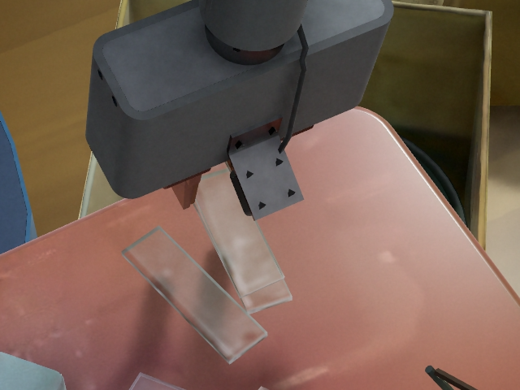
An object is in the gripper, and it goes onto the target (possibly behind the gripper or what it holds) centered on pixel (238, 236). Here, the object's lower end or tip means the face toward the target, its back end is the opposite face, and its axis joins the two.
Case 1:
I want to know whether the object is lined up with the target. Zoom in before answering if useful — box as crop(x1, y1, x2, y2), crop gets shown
crop(70, 10, 390, 330)
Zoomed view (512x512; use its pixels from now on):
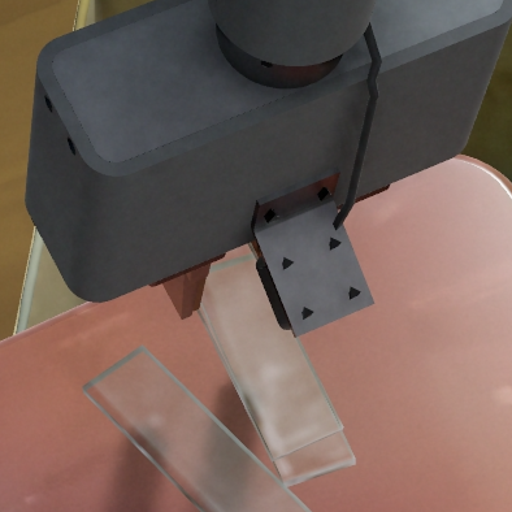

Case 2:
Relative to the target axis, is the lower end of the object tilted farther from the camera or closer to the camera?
farther

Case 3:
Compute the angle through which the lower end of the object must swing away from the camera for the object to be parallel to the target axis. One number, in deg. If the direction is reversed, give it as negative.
-19

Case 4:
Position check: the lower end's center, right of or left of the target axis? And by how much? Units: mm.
left, 7 mm

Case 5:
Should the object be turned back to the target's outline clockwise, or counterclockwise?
clockwise

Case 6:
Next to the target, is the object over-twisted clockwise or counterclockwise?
counterclockwise

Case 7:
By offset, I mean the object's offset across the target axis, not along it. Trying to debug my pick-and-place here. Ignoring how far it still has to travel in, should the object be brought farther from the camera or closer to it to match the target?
Closer

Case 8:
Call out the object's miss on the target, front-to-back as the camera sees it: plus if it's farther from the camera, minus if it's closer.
+3 mm
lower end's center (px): (244, 321)
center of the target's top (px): (269, 363)
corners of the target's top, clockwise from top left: (187, 273), (258, 250), (356, 458), (282, 483)
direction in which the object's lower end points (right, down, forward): [-0.18, 0.31, 0.93]
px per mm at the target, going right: 3.0
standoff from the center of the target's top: 20 mm
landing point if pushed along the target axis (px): (247, 357)
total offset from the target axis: 8 mm
